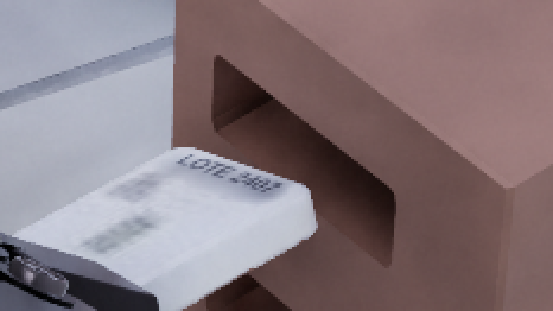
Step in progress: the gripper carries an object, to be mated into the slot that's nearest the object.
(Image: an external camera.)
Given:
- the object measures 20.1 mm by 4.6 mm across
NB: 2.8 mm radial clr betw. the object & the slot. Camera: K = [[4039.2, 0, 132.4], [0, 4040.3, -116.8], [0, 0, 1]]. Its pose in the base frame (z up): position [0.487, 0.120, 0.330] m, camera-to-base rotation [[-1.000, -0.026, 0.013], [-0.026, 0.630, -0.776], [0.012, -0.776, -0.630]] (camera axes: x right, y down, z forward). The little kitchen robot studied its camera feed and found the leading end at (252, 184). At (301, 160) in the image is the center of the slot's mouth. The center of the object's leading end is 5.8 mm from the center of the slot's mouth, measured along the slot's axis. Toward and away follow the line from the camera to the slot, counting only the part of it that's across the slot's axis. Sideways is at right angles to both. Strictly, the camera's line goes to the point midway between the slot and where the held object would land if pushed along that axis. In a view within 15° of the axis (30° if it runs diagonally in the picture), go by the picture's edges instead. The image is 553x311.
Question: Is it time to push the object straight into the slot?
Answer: No. Twist the object 21.8 deg clockwise, as seen from its tail end. Then slide it straight in.
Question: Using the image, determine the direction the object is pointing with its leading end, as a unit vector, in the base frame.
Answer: [-0.74, -0.67, -0.04]
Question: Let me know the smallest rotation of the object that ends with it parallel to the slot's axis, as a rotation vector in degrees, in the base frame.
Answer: [-1, 2, 0]
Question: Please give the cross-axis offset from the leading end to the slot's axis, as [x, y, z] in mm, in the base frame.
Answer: [-0.3, 0.3, 0.0]
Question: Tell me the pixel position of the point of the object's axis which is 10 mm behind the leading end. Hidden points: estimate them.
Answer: (172, 229)
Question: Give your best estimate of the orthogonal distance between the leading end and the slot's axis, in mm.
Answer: 0 mm
